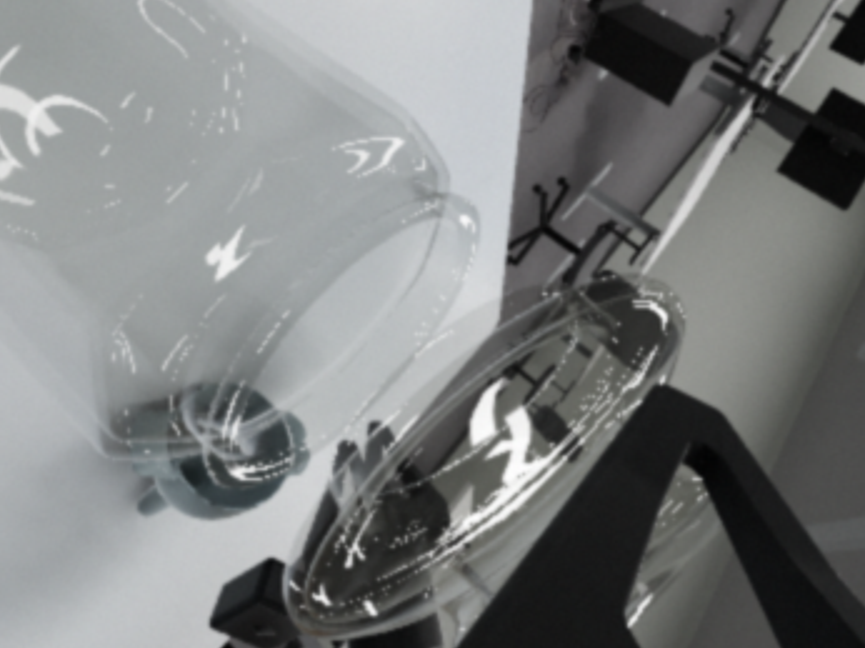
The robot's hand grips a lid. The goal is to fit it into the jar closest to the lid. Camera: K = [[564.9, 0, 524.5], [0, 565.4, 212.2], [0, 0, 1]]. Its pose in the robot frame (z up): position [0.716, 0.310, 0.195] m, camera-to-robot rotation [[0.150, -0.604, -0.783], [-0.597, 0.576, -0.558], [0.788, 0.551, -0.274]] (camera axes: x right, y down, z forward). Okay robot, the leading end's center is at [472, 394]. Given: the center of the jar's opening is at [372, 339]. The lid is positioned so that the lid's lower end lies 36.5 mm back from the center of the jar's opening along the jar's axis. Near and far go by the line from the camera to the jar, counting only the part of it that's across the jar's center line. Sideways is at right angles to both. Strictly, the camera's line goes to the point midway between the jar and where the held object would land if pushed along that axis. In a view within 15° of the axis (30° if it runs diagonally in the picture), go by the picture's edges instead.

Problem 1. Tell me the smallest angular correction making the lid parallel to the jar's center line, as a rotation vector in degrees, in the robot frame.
[16, -9, 0]
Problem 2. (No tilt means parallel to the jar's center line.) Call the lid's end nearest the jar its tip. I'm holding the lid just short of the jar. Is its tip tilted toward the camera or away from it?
Away from the camera.
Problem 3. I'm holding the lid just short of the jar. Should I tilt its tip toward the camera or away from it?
Toward the camera.
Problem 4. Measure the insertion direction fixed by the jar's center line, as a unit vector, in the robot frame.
[0.00, 0.00, -1.00]
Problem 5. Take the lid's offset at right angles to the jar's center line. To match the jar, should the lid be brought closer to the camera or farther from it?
Farther
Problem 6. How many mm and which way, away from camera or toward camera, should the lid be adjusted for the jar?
24.4 mm away from the camera.
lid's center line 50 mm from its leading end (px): [623, 599]
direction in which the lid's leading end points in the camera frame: [-0.61, -0.59, 0.53]
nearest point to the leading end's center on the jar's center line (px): [469, 422]
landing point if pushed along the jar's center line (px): [360, 301]
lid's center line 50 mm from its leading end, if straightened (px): [655, 548]
